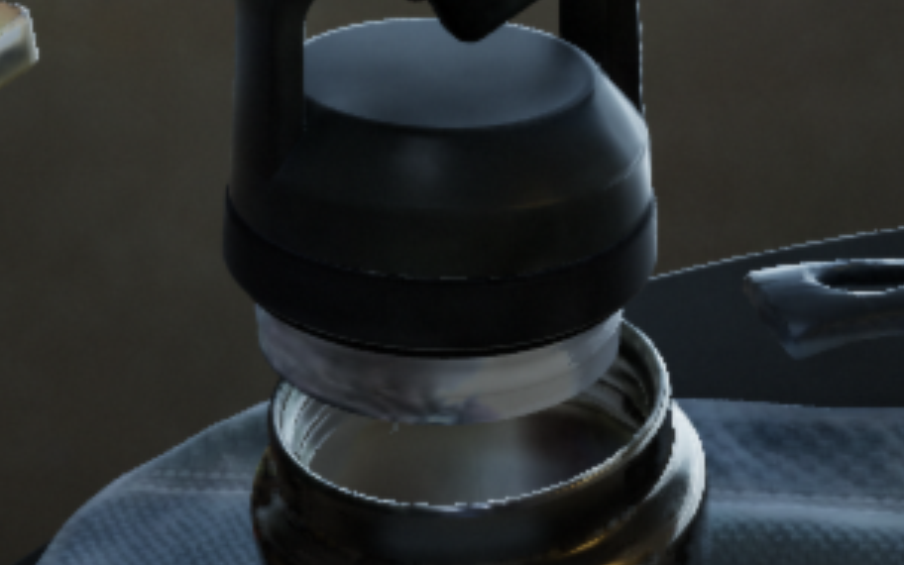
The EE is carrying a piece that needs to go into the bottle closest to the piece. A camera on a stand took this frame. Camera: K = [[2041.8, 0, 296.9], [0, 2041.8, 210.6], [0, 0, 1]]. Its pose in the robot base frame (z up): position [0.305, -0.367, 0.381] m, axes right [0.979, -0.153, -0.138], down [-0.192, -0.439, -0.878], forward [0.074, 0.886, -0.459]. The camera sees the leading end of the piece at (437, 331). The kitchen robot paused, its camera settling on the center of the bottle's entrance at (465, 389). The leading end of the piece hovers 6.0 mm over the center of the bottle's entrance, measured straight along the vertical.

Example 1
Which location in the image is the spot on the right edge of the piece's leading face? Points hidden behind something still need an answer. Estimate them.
(618, 328)
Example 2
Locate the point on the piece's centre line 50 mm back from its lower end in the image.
(439, 82)
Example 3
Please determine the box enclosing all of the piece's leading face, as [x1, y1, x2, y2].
[259, 251, 619, 424]
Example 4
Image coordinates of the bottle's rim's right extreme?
(658, 367)
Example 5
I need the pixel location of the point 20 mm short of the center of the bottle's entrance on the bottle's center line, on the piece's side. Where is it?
(454, 295)
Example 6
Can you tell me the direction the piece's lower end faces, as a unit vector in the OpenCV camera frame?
[0.02, 0.90, 0.43]
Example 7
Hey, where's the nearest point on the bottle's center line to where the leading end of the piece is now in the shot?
(462, 361)
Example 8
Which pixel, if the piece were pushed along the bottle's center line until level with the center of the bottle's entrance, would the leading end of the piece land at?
(441, 358)
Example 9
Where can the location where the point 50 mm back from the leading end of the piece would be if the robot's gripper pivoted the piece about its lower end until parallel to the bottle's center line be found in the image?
(407, 89)
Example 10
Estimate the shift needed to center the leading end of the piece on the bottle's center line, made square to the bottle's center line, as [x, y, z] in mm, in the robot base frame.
[2.0, -12.2, 0.0]
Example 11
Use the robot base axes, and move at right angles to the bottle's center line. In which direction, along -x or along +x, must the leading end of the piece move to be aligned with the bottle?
+x
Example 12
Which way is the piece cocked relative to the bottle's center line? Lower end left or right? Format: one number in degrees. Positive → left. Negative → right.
+7
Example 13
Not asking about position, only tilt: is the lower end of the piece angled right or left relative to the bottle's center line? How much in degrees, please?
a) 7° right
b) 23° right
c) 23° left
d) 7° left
d
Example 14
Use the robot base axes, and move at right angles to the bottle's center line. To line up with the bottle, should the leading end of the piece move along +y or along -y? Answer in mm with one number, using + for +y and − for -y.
-12.2
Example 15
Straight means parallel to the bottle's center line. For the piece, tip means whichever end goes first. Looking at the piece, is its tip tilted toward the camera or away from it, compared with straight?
toward
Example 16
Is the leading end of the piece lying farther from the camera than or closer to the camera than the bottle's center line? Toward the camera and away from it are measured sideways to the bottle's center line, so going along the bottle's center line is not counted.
farther
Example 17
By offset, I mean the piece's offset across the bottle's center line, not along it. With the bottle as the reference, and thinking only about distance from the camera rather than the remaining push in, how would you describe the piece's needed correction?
Closer to the camera
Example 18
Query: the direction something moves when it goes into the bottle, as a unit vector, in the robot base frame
[0.00, 0.00, -1.00]
